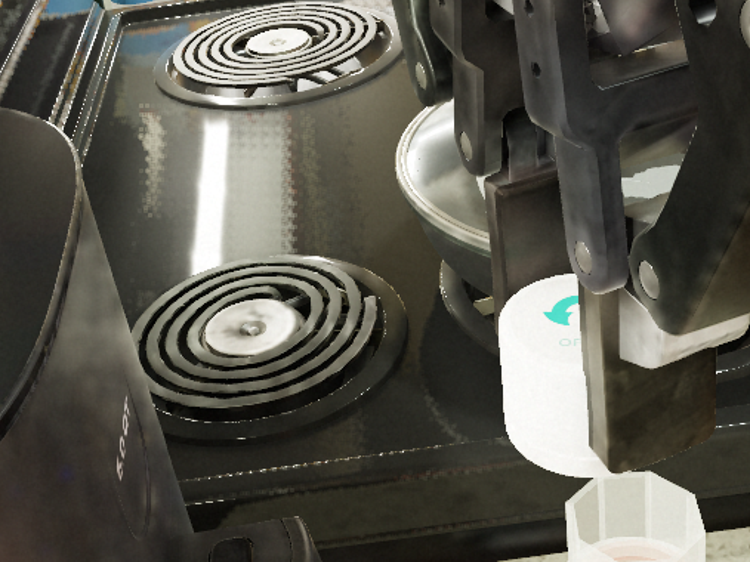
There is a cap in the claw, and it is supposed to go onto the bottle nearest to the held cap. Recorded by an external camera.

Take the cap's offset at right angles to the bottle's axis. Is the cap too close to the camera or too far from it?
Too far
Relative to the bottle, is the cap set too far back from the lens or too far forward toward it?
Too far back from the lens, 9.8 mm.
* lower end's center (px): (587, 419)
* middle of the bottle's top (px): (633, 517)
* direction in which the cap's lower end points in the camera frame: [0.14, 0.86, 0.50]
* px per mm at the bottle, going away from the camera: 4.0
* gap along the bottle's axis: 14.4 mm
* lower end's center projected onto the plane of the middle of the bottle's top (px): (590, 478)
